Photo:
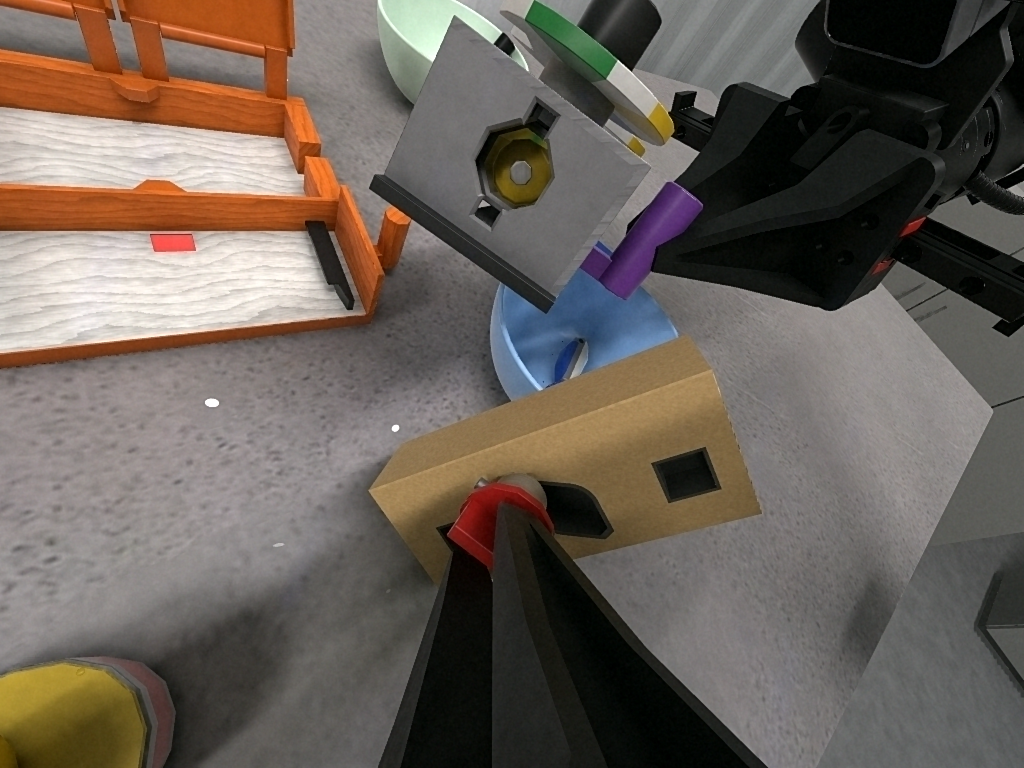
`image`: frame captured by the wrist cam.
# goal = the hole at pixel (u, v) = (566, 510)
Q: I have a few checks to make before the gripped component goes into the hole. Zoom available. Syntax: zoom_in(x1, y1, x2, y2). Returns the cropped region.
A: zoom_in(410, 370, 690, 650)
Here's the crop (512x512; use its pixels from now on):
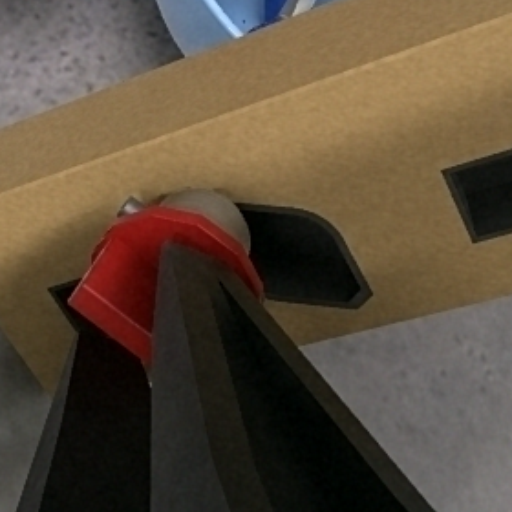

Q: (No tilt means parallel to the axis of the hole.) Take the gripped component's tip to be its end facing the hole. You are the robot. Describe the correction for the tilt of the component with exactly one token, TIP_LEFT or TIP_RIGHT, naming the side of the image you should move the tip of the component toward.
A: TIP_LEFT

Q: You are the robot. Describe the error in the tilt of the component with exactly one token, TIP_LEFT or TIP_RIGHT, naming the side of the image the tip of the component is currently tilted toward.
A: TIP_RIGHT

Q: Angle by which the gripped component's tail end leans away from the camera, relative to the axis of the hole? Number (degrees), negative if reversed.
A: -5

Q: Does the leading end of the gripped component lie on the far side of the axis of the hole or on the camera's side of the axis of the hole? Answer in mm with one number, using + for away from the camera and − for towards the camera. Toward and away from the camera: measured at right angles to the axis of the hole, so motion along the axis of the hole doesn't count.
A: -5.6

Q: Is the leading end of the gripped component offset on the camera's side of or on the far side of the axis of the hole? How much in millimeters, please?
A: camera's side, 5.6 mm
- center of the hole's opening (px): [285, 256]
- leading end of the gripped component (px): [205, 224]
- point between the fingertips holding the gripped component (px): [158, 302]
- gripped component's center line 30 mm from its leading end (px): [145, 346]
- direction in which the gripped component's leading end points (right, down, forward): [0.29, -0.32, 0.90]
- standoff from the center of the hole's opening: 1.9 mm
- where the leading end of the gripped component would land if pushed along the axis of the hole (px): [207, 217]
